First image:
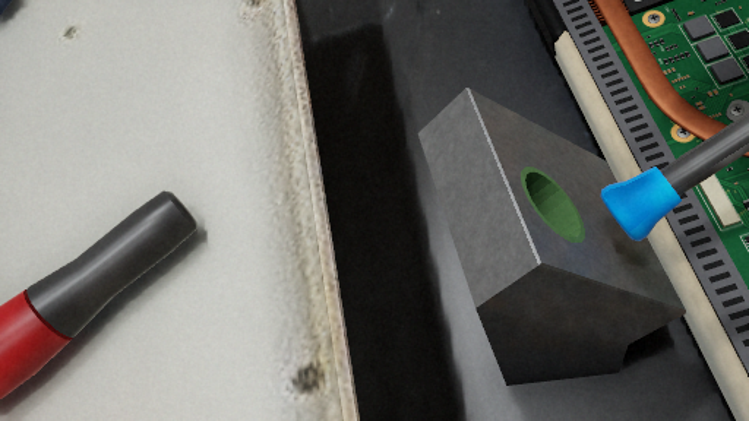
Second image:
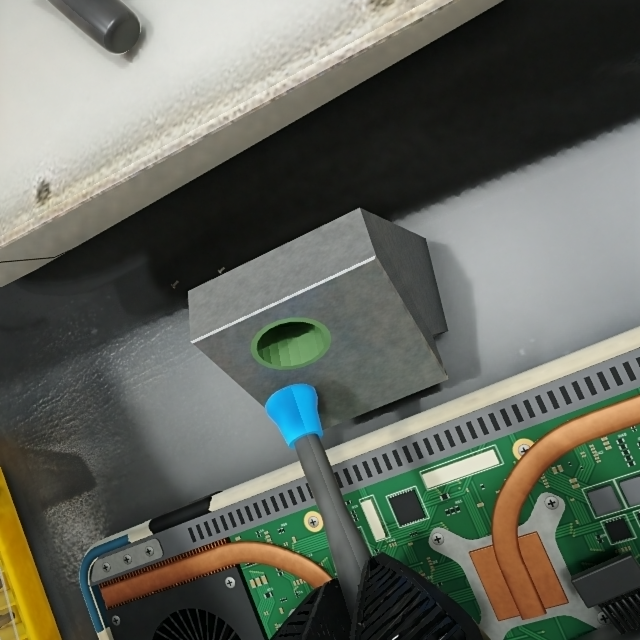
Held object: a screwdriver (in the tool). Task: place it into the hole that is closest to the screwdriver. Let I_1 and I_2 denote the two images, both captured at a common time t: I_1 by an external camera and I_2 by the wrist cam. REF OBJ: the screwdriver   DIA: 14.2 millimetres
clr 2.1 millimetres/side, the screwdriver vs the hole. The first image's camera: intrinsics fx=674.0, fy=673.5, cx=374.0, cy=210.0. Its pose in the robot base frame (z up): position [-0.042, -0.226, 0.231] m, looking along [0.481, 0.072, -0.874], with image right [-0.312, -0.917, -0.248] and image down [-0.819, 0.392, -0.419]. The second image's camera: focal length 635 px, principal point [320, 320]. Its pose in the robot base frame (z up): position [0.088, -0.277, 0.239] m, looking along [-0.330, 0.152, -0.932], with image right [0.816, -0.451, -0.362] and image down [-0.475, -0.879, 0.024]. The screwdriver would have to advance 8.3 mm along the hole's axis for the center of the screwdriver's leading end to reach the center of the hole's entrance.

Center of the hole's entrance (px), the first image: [553, 203]
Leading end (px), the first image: [616, 217]
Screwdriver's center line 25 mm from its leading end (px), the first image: [716, 152]
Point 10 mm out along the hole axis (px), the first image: [587, 179]
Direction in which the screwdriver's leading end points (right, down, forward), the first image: [-0.75, 0.57, 0.33]
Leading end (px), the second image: [289, 395]
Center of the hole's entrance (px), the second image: [291, 344]
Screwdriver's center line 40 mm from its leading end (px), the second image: [343, 537]
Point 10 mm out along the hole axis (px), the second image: [296, 374]
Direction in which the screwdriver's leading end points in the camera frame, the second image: [-0.36, -0.80, 0.49]
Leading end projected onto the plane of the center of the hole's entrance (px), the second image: [284, 371]
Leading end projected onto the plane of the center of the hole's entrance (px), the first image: [587, 237]

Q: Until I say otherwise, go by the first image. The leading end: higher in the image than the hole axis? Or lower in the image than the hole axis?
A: Lower

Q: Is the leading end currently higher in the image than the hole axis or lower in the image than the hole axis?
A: Lower

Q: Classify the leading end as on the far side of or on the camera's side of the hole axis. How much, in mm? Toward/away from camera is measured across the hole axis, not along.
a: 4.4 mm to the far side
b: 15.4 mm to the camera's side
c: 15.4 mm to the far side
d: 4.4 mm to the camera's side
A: a

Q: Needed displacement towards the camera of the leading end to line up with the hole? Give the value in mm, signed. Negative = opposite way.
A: +4.4

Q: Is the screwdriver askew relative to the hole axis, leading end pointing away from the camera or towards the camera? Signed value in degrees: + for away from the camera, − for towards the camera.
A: -14

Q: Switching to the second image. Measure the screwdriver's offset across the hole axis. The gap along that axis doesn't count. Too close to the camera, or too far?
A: Too far.
